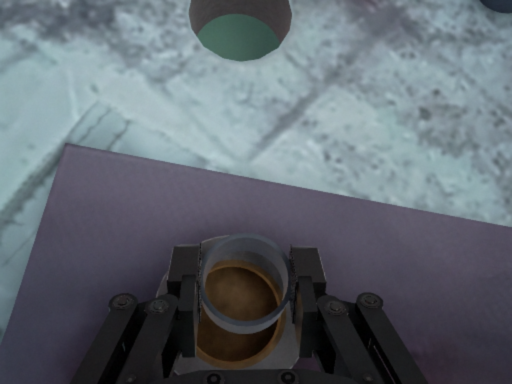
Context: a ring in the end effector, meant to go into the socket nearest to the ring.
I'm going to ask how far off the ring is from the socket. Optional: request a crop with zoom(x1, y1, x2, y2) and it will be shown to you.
zoom(110, 104, 390, 384)
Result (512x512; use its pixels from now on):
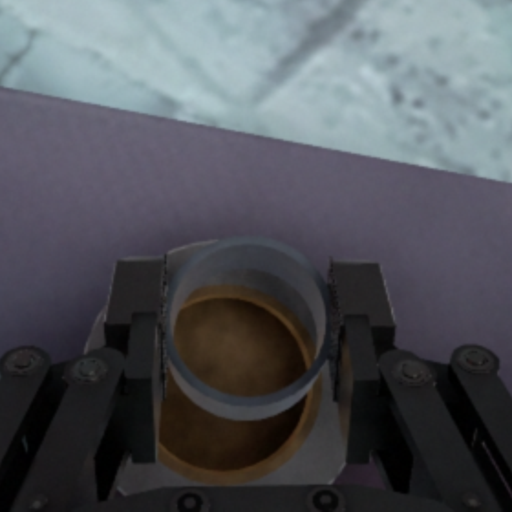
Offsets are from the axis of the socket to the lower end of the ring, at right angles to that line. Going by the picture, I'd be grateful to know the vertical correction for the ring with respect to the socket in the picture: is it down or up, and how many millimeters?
Down, 8 mm
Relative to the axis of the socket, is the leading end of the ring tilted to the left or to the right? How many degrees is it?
right, 1°
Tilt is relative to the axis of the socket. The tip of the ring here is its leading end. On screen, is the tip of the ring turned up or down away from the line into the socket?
down
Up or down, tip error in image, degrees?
Down 11°
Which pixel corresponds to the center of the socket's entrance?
[225, 382]
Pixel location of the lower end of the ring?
[245, 337]
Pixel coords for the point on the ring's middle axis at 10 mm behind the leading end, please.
[247, 324]
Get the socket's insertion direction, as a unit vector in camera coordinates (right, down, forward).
[-0.07, 0.22, 0.97]
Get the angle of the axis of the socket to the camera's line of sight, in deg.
2°
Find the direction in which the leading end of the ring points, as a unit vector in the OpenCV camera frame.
[-0.05, 0.40, 0.91]
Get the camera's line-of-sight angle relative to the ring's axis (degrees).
14°
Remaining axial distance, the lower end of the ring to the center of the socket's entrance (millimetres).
Can't tell exactly when looking along the axis: about 0 to 17 mm. A look from the side would help.
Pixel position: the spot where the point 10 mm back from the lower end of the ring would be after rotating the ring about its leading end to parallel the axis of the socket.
[248, 335]
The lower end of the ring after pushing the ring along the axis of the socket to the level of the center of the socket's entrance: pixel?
[244, 339]
